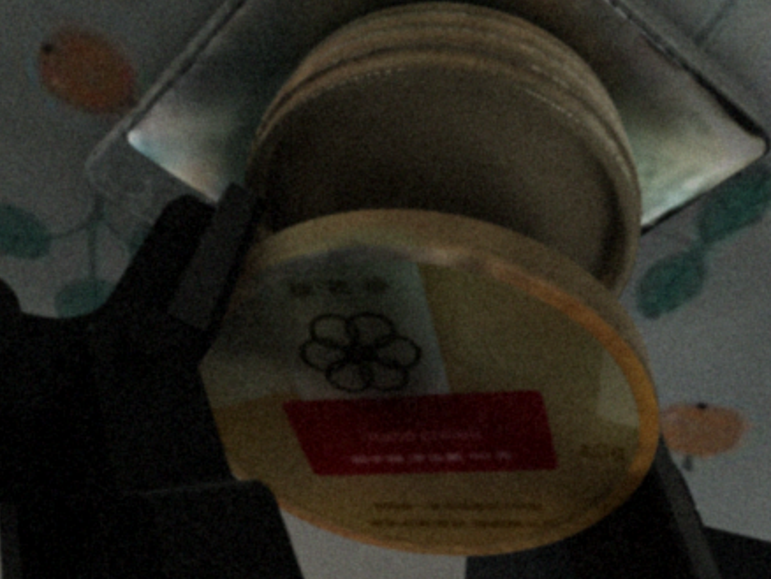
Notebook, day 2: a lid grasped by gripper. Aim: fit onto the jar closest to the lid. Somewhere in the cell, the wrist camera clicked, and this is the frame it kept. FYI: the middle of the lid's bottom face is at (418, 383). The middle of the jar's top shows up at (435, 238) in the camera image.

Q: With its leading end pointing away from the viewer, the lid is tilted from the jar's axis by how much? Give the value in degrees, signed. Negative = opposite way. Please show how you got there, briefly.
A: If it were straight, the lid would be seen about 54° from end-on
It's seen about 53° from end-on
Its back end leans 54 - 53 = 1° toward the viewer, so its leading end points away from the viewer
So: 1
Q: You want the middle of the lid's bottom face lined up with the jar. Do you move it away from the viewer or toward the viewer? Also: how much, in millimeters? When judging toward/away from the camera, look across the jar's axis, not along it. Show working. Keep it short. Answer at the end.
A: Leading end at (418, 383), jar at (435, 238)
Gap along the axis ≈ 20.6 mm
Pushed straight on, it lands at (430, 287)
Its miss has a component of 49.1 px away from the viewer
Scale that way ≈ 3.94 px/mm
Offset = 49.1 / 3.94 = 12.5 mm
So: Toward, 12.5 mm
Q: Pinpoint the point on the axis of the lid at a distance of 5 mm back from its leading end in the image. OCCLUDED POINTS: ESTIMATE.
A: (415, 410)
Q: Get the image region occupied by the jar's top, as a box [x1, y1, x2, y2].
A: [240, 69, 639, 370]
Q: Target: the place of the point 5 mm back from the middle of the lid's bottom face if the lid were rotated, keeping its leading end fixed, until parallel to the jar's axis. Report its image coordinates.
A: (415, 410)
